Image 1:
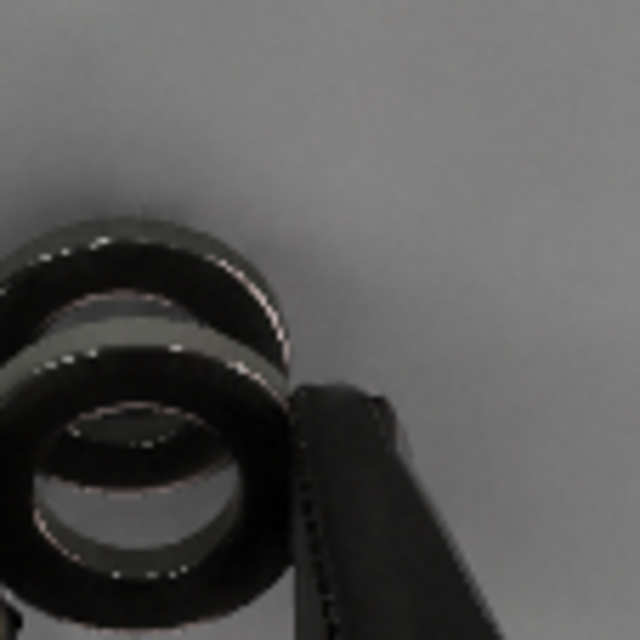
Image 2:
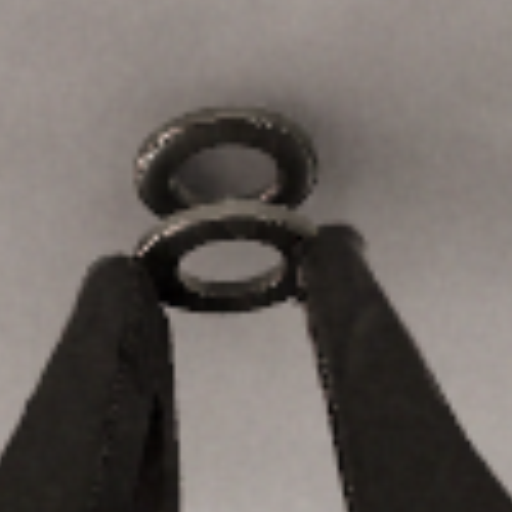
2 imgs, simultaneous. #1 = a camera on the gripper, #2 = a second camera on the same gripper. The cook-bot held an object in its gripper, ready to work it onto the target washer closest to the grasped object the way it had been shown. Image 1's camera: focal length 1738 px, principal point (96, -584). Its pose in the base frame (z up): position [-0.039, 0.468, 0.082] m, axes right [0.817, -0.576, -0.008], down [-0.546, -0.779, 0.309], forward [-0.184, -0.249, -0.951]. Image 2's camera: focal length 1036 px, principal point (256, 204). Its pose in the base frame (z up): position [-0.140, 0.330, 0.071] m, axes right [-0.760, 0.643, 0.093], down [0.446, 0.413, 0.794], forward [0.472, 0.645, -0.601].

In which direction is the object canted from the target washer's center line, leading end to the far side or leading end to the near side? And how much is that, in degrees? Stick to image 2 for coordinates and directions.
near side, 3 degrees
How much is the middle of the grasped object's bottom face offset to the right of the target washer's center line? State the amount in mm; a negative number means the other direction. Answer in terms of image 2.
-0.5
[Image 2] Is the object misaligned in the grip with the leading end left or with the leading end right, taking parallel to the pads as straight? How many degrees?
Unclear from this view: probably between 12 degrees left and 49 degrees right. A closer look or another angle would help.
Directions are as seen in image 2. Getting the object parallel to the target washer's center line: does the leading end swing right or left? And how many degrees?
0 degrees
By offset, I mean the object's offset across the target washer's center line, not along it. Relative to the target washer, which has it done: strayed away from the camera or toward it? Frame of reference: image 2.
away
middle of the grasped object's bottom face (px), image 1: (137, 465)
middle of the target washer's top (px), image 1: (125, 374)
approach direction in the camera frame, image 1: [0.01, -0.31, 0.95]
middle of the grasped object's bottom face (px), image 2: (229, 254)
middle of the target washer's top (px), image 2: (227, 181)
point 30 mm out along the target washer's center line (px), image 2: (253, 447)
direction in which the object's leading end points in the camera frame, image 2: [-0.09, -0.83, 0.56]
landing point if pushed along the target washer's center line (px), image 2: (224, 193)
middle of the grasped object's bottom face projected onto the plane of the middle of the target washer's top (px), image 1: (135, 347)
